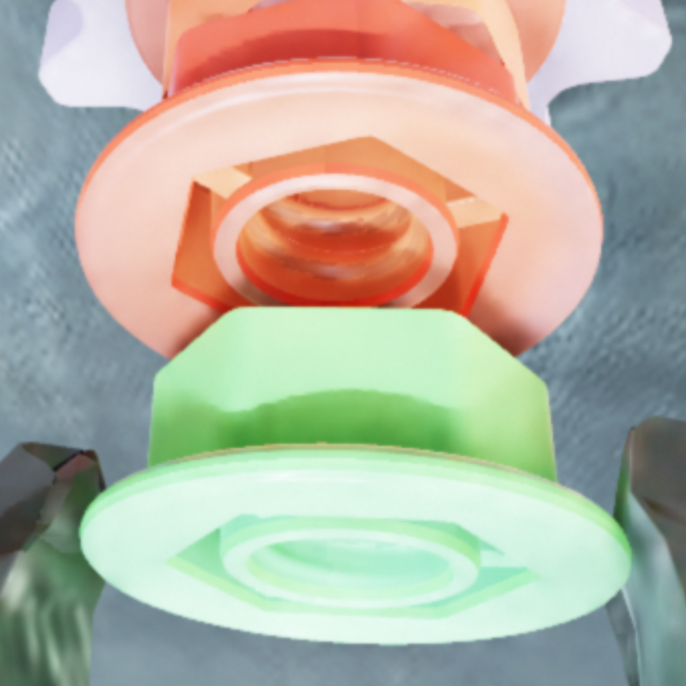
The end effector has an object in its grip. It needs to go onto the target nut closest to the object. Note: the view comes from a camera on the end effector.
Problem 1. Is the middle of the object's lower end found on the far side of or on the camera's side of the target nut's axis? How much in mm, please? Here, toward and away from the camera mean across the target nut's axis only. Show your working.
Leading end at (346, 382), target nut at (334, 260)
Gap along the axis ≈ 3.3 mm
Pushed straight on, it lands at (345, 341)
Its miss has a component of 81.0 px away from the camera
Scale that way ≈ 8.79 px/mm
Offset = 81.0 / 8.79 = 9.2 mm
Final answer: 9.2 mm to the far side

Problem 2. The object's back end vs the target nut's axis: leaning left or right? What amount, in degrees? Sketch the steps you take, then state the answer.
Leading end at (346, 382)
10 mm back along its center line: (348, 531)
If it were straight, that would be at (351, 519)
The difference has a component of 3.7 px left
At about 15.74 px/mm, that's 3.7 / 15.74 = 0.2 mm
Its back end leans asin(0.2 / 10) = 1° that way, so its leading end points right
Final answer: 1° left

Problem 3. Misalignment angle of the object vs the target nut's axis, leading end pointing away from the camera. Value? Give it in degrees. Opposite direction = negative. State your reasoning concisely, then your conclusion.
If it were straight, the object would be seen about 57° from end-on
It's seen about 67° from end-on
Its back end leans 67 - 57 = 10° away from the camera, so its leading end points towards the camera
Final answer: -10
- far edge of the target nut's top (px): (339, 407)
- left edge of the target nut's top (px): (74, 262)
